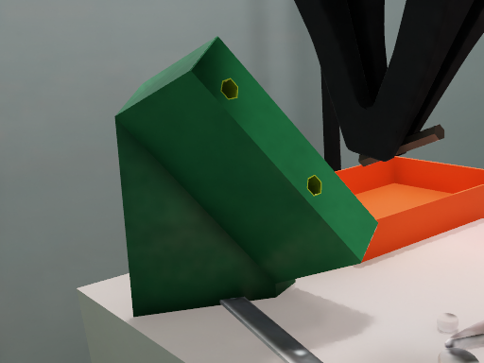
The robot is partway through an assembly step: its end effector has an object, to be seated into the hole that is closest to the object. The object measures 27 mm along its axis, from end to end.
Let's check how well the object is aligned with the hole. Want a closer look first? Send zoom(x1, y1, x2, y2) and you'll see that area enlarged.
zoom(270, 60, 450, 240)
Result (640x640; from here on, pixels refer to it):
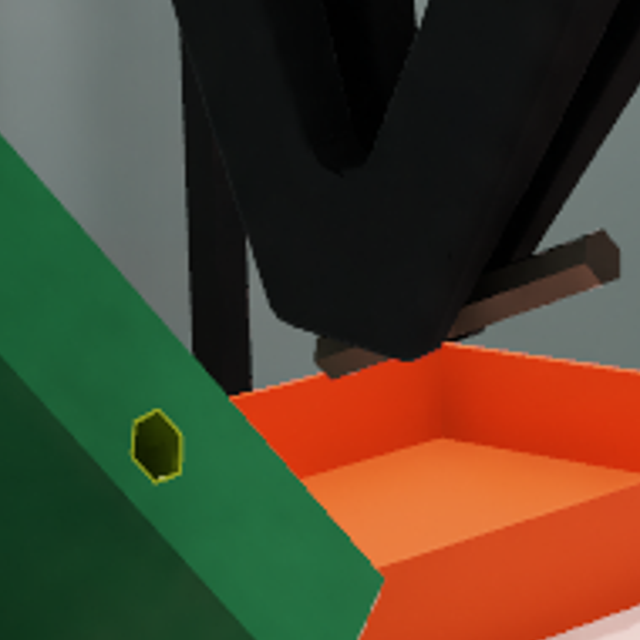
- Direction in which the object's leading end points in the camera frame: [-0.62, 0.25, 0.74]
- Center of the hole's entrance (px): (158, 447)
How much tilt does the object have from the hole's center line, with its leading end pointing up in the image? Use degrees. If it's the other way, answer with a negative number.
0
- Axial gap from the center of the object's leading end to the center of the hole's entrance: 21.0 mm
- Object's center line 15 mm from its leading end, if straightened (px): (479, 302)
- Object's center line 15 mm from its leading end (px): (476, 304)
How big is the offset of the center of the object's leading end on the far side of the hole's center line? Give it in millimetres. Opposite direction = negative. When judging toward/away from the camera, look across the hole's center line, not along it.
-0.2
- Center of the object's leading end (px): (332, 356)
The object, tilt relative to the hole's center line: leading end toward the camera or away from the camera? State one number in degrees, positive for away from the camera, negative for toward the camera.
+2
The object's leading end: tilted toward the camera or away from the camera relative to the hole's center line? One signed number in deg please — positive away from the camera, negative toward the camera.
+2
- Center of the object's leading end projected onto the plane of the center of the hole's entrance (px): (147, 423)
